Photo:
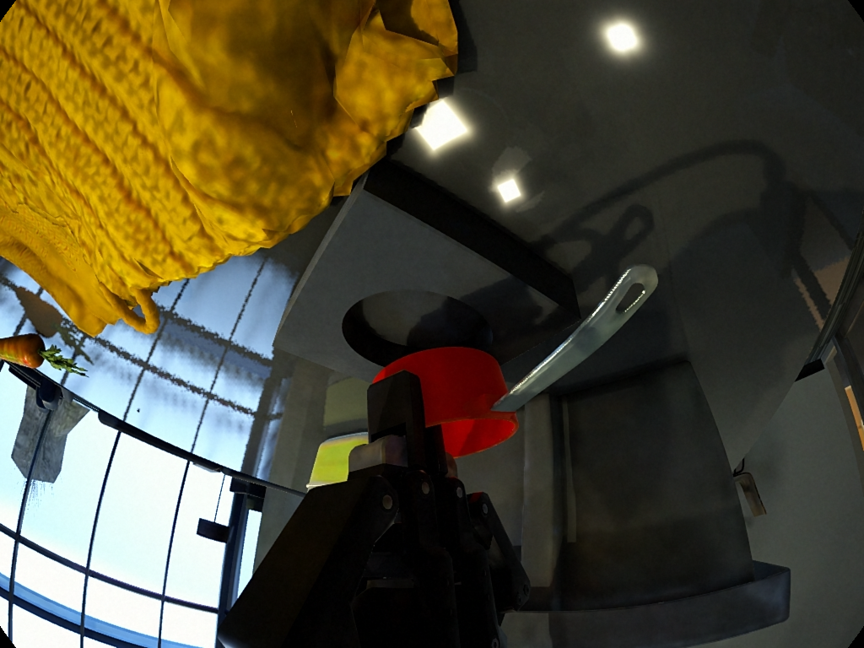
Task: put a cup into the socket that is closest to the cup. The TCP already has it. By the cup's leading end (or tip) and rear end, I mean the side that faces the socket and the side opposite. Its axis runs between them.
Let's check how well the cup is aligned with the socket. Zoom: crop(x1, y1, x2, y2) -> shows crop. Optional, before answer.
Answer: crop(310, 220, 650, 560)
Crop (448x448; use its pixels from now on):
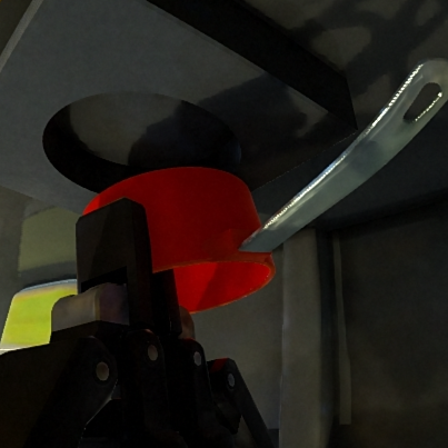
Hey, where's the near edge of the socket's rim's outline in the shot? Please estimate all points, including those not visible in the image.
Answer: (143, 90)
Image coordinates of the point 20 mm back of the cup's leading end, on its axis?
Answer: (175, 259)
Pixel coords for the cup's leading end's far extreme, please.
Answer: (160, 239)
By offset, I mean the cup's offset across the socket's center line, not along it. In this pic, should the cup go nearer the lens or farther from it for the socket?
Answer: Nearer
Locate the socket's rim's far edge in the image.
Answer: (138, 202)
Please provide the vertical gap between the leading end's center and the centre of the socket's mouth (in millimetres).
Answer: 7
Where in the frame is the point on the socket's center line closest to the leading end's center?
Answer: (138, 175)
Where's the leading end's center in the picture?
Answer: (165, 207)
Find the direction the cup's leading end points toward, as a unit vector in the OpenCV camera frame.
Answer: [-0.16, -0.81, 0.56]
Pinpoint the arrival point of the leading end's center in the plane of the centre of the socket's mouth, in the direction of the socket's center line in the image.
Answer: (166, 190)
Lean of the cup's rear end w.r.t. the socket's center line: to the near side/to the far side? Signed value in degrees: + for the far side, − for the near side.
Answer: +0.5
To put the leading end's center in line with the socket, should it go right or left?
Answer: left
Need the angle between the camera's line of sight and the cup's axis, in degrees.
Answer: 64.4
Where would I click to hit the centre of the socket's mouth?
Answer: (140, 156)
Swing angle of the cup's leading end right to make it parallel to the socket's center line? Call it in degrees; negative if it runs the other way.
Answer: +13.0
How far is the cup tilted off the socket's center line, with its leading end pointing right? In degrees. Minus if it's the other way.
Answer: -13.0
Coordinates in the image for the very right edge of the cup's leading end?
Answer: (244, 197)
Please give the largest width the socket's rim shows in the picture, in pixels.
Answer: 199
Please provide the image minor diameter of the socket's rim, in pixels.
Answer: 109
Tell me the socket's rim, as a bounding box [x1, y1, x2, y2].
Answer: [42, 91, 240, 202]
